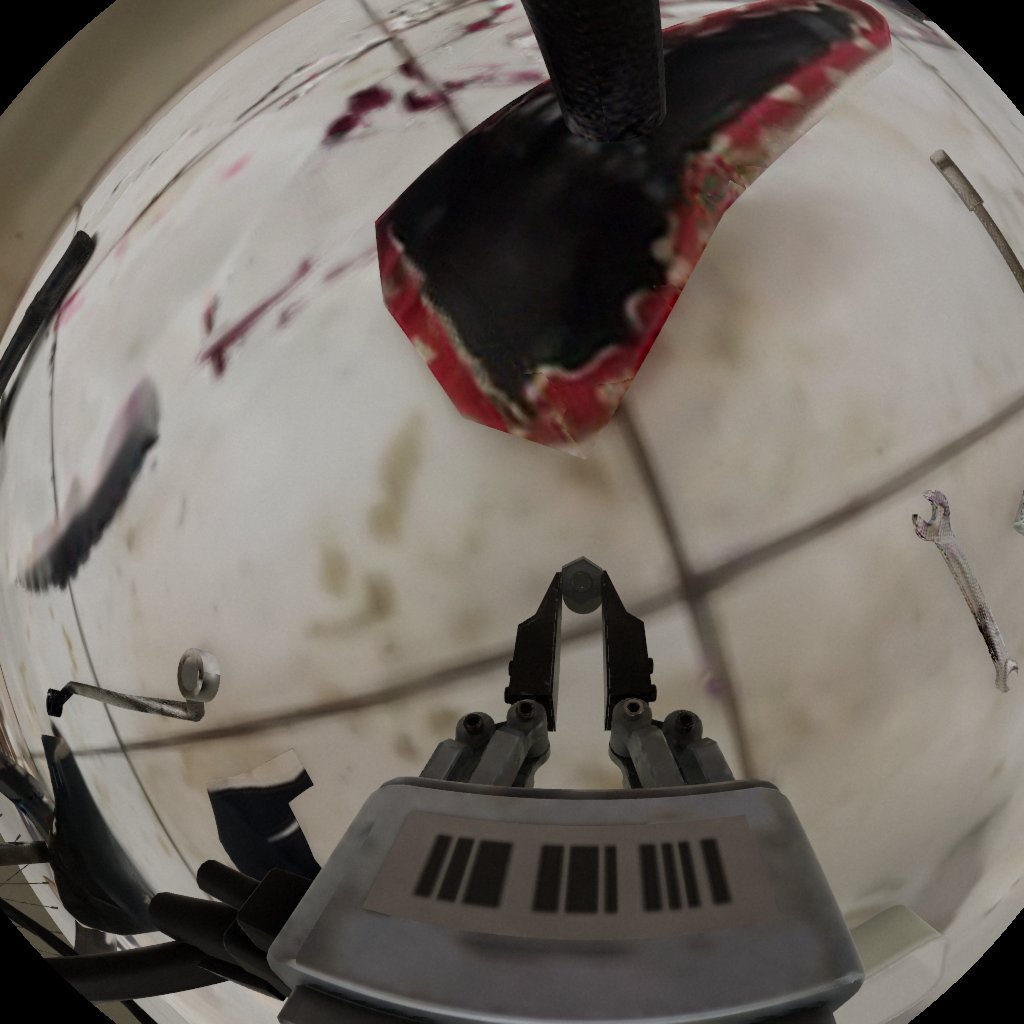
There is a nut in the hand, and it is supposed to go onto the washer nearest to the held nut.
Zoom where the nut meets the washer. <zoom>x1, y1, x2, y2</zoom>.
<zoom>530, 520, 640, 630</zoom>
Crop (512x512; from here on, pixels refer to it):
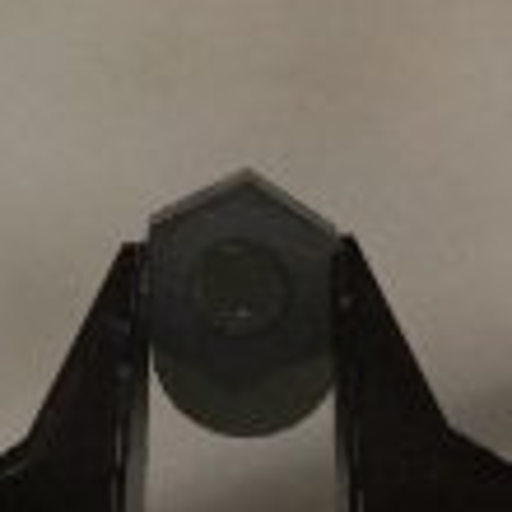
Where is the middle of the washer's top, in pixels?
(247, 344)
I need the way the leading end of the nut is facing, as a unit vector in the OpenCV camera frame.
[0.16, -0.06, 0.99]
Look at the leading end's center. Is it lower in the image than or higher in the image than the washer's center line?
Higher
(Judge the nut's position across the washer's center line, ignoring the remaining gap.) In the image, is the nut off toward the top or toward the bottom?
Top
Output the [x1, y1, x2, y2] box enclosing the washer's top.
[150, 248, 344, 439]
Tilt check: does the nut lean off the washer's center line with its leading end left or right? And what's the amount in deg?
1.6° left
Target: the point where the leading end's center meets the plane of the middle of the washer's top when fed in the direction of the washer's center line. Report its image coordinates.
(240, 268)
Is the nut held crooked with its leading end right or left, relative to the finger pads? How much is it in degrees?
0.1° left
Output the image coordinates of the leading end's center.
(240, 270)
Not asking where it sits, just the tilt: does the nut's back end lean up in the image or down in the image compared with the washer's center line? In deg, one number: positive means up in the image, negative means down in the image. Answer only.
-3.8
